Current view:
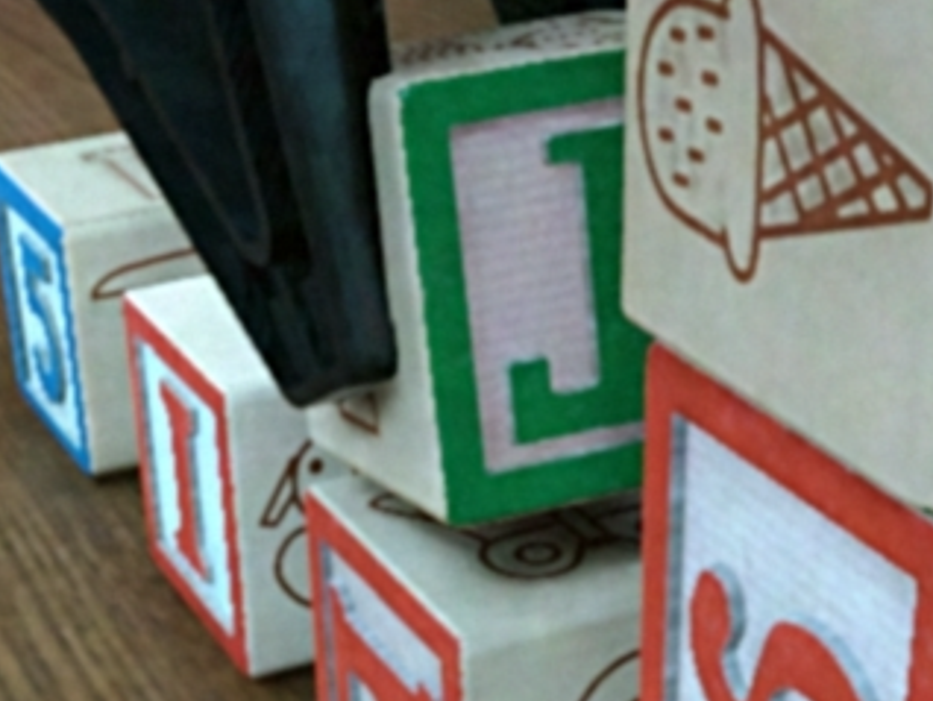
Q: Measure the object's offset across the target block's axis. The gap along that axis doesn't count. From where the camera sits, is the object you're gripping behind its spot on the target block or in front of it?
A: In front
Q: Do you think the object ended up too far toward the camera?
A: Yes
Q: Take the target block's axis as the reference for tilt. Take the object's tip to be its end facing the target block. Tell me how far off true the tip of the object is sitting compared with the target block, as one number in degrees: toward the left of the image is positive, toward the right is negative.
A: -5°
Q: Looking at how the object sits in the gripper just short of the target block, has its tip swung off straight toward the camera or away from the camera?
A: Its tip has swung 10° toward the camera.
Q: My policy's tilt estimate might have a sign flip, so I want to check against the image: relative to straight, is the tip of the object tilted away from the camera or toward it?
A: The tip is tilted toward the camera.
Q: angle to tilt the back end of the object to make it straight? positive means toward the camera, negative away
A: +10°
